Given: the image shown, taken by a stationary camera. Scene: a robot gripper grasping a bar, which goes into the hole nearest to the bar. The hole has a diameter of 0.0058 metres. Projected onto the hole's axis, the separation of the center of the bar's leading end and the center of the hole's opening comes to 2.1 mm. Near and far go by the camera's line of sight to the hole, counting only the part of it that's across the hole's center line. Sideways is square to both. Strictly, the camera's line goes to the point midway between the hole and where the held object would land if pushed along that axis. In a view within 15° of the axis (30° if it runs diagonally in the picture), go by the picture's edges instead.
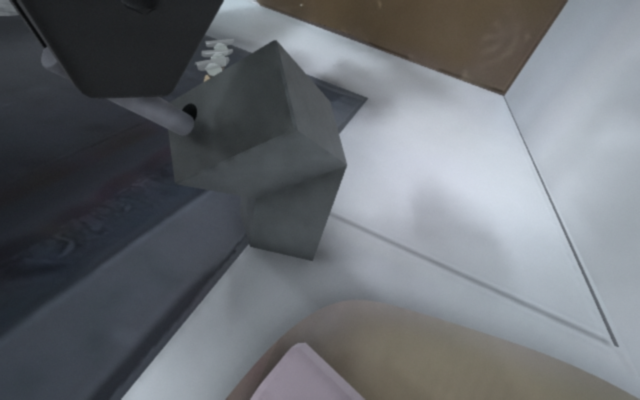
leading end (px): (185, 125)
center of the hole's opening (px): (188, 114)
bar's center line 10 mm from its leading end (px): (148, 105)
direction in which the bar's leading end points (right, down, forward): [0.31, 0.17, 0.94]
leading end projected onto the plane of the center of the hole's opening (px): (193, 128)
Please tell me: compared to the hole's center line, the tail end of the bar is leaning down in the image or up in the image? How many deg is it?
up, 5°
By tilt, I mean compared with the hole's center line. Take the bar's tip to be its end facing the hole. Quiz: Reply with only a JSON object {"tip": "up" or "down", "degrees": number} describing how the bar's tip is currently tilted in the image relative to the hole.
{"tip": "down", "degrees": 5}
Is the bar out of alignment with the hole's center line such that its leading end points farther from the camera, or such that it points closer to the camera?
farther
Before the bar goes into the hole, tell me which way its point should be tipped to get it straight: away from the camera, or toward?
Toward
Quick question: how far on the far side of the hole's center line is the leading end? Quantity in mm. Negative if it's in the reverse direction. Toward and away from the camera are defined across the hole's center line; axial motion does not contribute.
-3.3
